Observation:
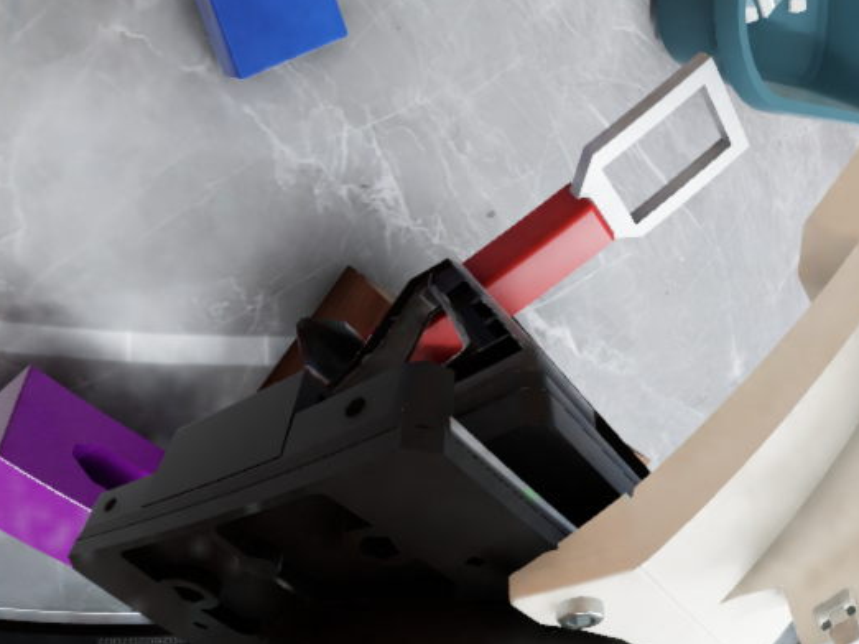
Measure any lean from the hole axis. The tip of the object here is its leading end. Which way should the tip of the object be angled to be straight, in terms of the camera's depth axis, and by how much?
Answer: Away from the camera, 7°
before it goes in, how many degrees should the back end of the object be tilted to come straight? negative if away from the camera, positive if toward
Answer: +7°
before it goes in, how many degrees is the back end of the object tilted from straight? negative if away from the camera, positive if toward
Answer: -7°
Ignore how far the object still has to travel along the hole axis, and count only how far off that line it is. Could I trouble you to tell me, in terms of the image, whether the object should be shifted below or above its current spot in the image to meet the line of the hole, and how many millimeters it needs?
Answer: Above, 6.6 mm
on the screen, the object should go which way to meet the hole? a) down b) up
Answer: b
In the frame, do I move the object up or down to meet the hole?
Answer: up
